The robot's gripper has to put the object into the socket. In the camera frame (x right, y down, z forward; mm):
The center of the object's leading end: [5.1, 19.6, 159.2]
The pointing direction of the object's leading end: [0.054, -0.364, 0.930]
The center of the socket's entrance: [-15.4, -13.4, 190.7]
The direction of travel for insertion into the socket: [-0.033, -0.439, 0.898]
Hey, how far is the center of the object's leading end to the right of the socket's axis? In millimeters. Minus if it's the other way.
19.1

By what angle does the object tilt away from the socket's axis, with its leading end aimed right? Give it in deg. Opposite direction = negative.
5

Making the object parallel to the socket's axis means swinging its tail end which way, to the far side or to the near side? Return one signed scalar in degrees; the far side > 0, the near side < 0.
5

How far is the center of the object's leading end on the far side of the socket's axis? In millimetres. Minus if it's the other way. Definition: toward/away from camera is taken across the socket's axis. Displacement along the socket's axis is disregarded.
15.8
